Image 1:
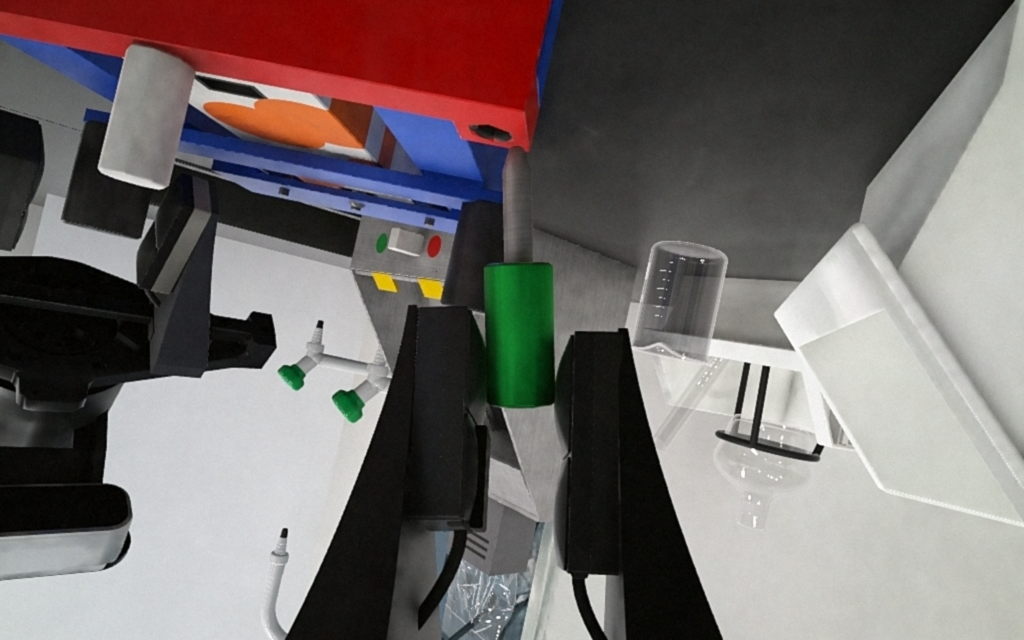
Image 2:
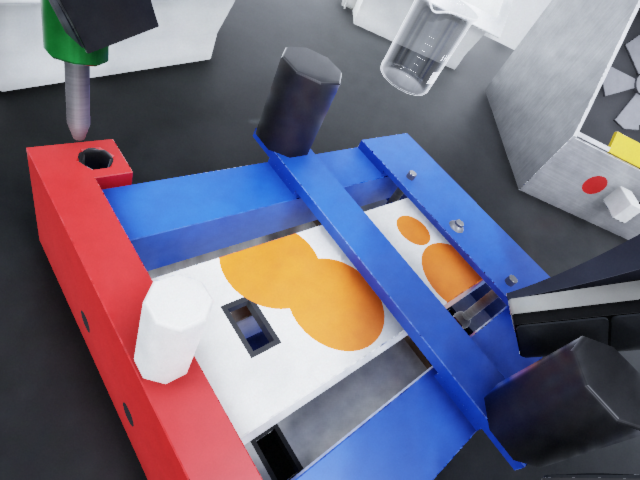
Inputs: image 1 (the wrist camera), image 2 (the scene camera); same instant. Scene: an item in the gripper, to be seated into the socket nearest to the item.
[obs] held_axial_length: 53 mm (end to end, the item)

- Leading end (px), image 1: (516, 147)
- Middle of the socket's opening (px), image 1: (491, 133)
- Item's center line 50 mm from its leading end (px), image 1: (521, 389)
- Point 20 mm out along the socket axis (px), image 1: (470, 225)
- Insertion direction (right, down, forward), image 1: [0.21, -0.98, 0.03]
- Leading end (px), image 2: (78, 139)
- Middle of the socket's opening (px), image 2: (96, 158)
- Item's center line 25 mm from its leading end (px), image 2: (76, 53)
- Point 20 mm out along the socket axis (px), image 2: (96, 102)
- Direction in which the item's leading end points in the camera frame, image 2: [-0.29, 0.79, 0.54]
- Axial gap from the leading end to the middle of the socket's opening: 2.6 mm
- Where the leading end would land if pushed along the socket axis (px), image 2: (79, 145)
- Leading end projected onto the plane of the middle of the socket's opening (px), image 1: (519, 134)

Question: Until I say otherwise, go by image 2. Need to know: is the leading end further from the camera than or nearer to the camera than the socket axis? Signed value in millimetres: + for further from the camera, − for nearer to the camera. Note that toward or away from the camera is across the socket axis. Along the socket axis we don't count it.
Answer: +5.1

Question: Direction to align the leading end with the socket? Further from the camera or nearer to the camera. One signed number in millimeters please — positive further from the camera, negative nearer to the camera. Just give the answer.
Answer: -5.1

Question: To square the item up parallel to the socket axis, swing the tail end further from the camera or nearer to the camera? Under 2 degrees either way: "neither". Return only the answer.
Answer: Nearer

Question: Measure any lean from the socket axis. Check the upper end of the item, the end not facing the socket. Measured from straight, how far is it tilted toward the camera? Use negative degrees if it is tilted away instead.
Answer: -13.9°
